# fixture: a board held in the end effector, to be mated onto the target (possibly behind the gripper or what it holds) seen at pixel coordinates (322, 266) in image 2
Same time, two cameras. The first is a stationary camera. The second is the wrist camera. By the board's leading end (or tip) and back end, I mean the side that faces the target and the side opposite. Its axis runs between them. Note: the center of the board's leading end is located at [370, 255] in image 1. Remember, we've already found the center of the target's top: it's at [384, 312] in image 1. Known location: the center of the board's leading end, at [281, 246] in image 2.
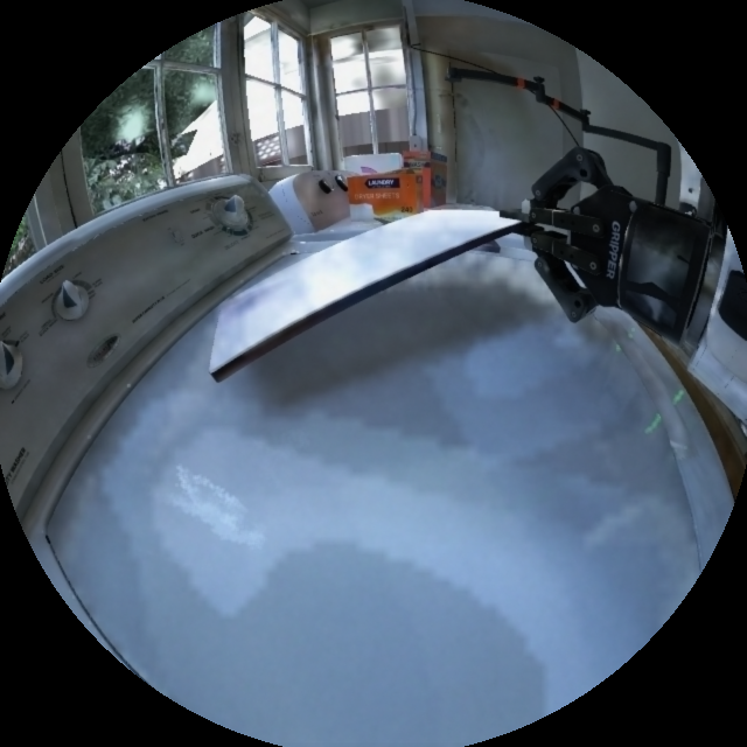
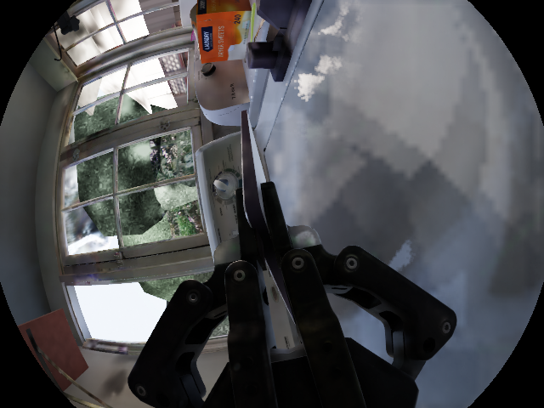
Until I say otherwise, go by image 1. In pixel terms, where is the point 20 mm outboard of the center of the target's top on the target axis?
[383, 289]
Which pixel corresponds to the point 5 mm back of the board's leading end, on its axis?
[368, 249]
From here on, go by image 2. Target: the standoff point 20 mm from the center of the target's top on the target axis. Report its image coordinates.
[306, 271]
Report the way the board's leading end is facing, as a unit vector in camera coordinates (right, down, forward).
[0.97, -0.24, -0.02]
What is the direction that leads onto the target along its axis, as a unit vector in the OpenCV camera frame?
[0.96, -0.18, 0.20]
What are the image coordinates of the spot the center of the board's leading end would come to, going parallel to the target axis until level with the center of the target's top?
[311, 239]
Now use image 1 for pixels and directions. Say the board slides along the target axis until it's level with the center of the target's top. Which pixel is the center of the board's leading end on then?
[373, 295]
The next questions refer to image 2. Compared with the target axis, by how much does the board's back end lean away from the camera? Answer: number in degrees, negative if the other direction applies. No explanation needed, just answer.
12.9
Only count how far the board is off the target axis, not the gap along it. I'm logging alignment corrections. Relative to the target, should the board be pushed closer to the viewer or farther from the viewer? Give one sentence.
It should be pushed closer to the viewer.
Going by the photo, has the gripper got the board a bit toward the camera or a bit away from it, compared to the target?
A bit away from the camera, 10 mm.
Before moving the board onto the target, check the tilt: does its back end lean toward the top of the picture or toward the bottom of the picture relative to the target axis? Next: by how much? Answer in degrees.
up, 0.8°
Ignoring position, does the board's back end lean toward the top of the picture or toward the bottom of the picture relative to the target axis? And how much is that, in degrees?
up, 0.8°
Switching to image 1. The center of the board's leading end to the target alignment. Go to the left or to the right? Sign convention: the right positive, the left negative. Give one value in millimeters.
8
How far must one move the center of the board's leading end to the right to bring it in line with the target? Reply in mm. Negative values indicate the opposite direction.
8
